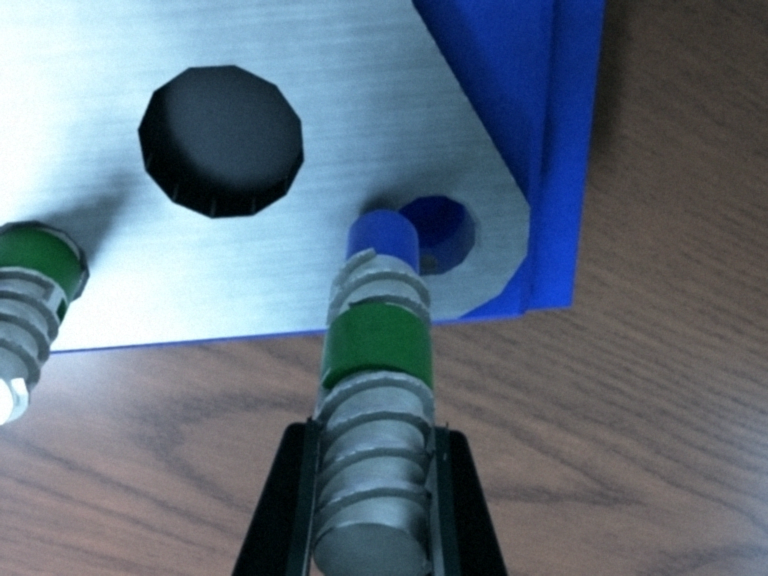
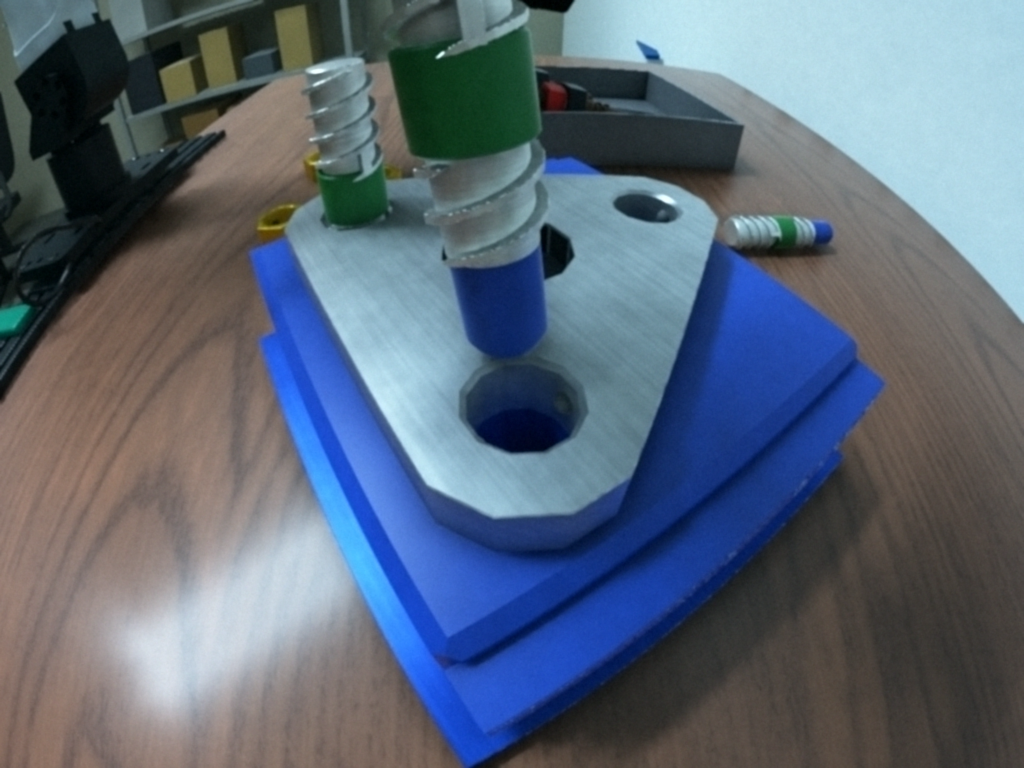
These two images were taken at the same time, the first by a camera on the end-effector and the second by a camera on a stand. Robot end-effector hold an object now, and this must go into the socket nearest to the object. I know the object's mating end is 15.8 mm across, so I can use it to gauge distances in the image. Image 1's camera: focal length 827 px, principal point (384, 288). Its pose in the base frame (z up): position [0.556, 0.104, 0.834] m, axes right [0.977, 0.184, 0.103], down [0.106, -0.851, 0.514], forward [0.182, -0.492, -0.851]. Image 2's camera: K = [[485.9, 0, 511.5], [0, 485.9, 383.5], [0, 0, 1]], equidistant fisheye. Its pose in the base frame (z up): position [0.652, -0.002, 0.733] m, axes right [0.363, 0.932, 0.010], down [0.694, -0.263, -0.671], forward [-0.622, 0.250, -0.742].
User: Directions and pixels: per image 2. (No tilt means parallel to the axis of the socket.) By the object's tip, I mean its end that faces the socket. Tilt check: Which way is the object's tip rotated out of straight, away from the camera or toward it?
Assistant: The tip is rotated 3° toward the camera.
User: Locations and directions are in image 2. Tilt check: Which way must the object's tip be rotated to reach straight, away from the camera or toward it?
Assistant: The tip must be rotated 3° away from the camera.
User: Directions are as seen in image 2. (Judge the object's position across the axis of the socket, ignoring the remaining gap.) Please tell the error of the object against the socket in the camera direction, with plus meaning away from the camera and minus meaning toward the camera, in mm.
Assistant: +12.3 mm
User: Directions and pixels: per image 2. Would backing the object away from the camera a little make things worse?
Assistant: Yes
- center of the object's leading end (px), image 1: (382, 234)
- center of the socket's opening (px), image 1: (431, 239)
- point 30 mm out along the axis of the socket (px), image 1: (454, 308)
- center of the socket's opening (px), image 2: (523, 401)
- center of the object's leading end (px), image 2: (508, 337)
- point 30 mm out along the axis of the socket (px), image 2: (528, 260)
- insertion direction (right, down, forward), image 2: [-0.01, 0.67, 0.74]
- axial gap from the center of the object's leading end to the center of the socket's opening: 4.3 mm
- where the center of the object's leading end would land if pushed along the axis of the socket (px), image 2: (508, 353)
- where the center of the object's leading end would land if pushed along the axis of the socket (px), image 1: (380, 225)
